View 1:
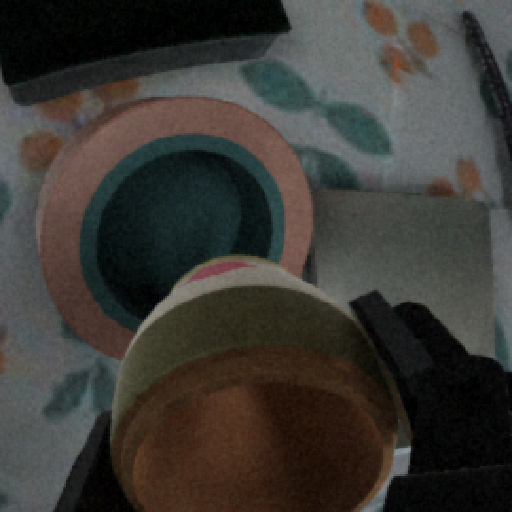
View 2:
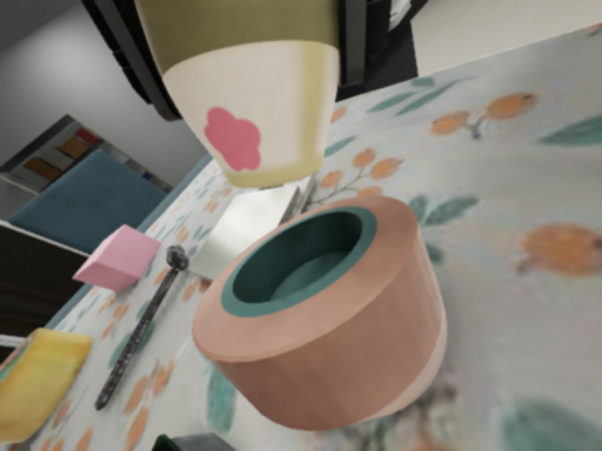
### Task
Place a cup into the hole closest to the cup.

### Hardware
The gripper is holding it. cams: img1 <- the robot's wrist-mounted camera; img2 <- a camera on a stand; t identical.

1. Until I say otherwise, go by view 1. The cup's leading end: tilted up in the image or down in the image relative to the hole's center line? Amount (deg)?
Up, 4.0°
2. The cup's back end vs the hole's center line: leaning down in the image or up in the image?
Down
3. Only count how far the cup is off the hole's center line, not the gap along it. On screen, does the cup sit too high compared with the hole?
No
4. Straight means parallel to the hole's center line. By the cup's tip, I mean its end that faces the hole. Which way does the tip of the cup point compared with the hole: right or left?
Right
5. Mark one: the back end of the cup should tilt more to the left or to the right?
right
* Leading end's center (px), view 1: (236, 321)
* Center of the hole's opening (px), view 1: (189, 242)
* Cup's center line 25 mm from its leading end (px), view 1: (245, 377)
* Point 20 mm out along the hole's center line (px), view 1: (213, 262)
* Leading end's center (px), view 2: (276, 172)
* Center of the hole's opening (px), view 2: (294, 247)
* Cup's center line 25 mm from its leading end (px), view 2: (262, 105)
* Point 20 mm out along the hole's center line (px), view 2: (270, 206)
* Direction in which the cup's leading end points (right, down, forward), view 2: [0.15, 0.87, 0.47]
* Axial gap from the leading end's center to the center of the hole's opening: 29.7 mm
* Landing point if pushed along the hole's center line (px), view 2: (307, 229)
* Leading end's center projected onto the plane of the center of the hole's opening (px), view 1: (198, 282)
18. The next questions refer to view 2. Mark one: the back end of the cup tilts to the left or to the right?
right
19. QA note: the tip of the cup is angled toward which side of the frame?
Left
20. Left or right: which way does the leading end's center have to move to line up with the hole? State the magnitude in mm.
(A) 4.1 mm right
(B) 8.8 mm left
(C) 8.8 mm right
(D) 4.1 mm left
B
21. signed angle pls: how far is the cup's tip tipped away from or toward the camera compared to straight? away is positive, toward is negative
+12.4°
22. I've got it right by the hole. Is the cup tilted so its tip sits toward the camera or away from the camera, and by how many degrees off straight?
Tip away from the camera, 12.4°
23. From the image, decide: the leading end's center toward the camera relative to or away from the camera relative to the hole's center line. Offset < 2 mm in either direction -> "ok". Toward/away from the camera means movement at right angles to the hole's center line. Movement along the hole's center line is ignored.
Away
